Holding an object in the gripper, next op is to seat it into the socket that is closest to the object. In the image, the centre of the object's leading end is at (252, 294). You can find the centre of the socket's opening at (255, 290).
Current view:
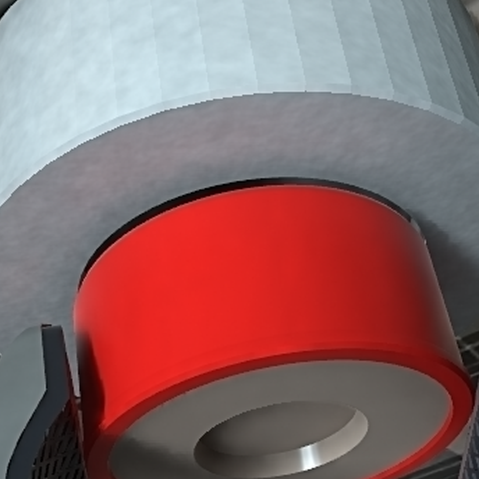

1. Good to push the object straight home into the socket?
No. Move the object 3.9 mm further from the camera. Then guide it straight in.

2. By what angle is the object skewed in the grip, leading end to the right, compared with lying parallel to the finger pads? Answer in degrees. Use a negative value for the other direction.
-11

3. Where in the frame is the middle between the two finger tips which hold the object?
(275, 339)

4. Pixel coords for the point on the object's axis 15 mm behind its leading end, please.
(270, 384)

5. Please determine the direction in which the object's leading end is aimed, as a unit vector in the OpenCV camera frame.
[-0.17, -0.86, 0.49]

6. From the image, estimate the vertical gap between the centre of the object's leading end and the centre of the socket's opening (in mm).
3.2

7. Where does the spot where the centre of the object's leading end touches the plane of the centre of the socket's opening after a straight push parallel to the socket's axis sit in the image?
(249, 277)

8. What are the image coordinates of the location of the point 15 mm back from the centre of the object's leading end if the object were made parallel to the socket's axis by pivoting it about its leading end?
(267, 385)
